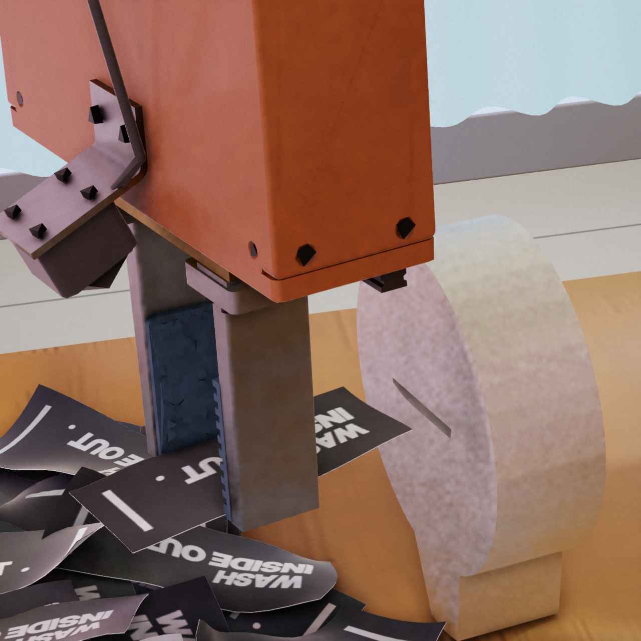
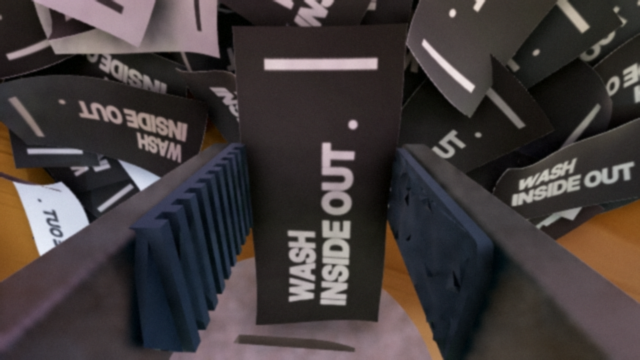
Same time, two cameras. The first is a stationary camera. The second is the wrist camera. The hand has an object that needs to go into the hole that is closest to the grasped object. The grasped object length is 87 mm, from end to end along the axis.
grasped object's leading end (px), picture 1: (380, 409)
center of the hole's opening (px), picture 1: (421, 408)
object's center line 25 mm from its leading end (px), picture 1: (302, 441)
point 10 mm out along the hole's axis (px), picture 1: (388, 416)
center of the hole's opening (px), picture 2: (295, 342)
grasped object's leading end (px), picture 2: (317, 323)
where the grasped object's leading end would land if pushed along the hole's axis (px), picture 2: (313, 343)
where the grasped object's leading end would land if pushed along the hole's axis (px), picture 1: (412, 401)
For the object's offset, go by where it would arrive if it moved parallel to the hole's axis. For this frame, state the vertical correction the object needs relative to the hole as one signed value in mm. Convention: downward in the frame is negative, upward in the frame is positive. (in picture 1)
-2.5 mm
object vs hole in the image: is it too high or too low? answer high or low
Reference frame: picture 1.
high
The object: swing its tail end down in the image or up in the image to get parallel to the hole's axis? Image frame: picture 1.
up
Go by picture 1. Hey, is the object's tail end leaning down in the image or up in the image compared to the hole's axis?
down
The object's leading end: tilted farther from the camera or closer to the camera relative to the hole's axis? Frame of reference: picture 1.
farther
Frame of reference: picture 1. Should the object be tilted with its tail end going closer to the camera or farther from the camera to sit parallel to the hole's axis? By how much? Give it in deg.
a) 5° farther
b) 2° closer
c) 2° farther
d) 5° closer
a
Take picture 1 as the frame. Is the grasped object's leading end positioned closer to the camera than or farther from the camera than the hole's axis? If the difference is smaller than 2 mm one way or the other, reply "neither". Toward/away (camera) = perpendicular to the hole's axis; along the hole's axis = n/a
farther
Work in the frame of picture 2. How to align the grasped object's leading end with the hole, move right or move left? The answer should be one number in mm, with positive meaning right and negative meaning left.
-6.1
